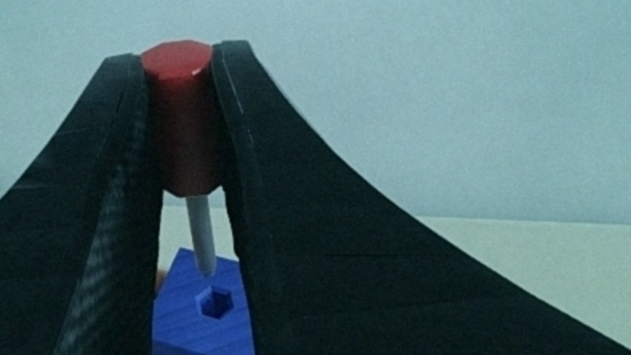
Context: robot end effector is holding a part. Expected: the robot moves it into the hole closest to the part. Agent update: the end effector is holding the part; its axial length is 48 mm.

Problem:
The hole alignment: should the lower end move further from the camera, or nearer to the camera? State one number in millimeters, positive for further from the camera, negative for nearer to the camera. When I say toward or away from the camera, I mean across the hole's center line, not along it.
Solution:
-3
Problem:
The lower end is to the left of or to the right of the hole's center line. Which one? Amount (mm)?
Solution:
0 mm
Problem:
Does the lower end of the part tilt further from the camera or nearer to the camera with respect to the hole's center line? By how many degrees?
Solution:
9° nearer
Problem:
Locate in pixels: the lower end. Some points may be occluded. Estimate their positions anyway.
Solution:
(208, 274)
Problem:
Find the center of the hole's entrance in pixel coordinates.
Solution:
(214, 302)
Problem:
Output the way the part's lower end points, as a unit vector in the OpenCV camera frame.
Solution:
[0.12, 0.86, 0.50]
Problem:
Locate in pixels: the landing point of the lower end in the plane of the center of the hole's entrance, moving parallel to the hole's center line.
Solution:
(210, 288)
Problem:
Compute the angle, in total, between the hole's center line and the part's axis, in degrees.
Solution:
9
